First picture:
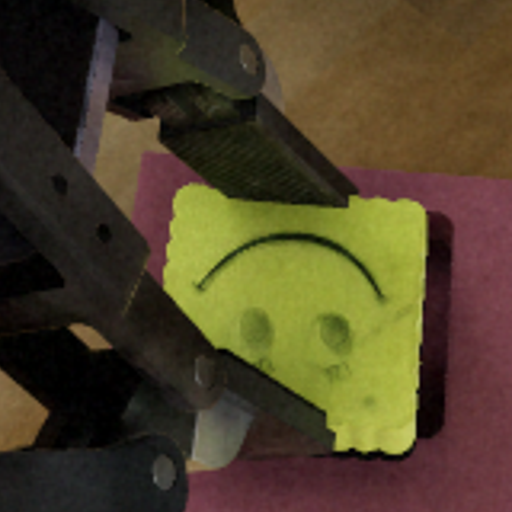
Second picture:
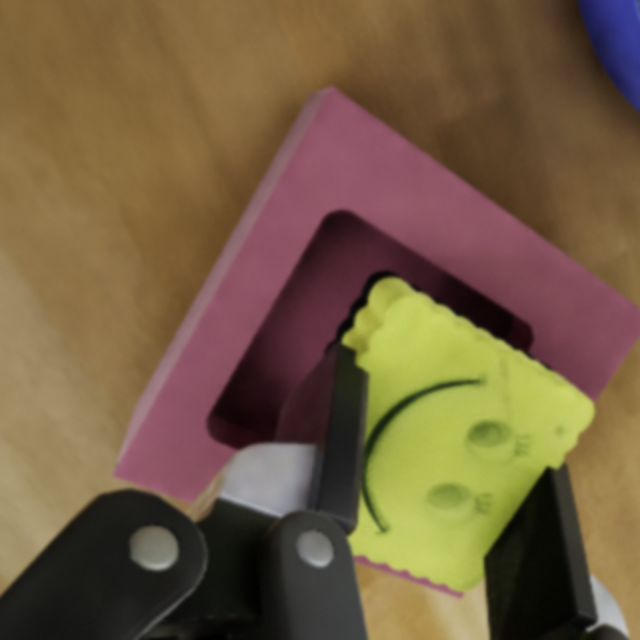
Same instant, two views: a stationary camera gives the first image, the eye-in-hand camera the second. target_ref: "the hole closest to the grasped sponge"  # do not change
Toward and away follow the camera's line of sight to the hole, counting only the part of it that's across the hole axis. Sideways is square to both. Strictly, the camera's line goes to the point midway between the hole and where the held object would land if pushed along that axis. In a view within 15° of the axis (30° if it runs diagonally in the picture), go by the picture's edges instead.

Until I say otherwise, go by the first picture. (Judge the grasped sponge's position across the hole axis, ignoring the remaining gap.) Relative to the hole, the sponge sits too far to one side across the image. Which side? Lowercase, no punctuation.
left
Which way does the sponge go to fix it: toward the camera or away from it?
Away from the camera, 8.4 mm.
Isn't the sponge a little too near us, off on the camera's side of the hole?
Yes
